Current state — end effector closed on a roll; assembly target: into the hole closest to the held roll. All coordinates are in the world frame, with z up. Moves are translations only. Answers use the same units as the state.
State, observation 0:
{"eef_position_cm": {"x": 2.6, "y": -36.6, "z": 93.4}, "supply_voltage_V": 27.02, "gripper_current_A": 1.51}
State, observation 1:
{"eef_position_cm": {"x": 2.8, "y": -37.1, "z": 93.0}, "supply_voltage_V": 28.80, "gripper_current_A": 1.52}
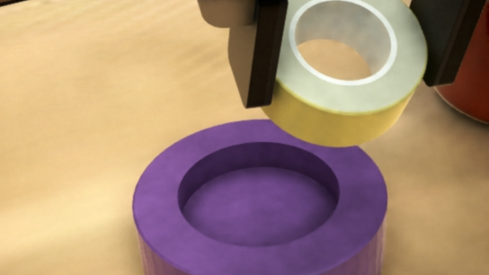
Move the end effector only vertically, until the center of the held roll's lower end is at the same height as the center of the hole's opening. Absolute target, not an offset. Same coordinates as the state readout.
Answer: {"x": 2.8, "y": -37.1, "z": 88.8}
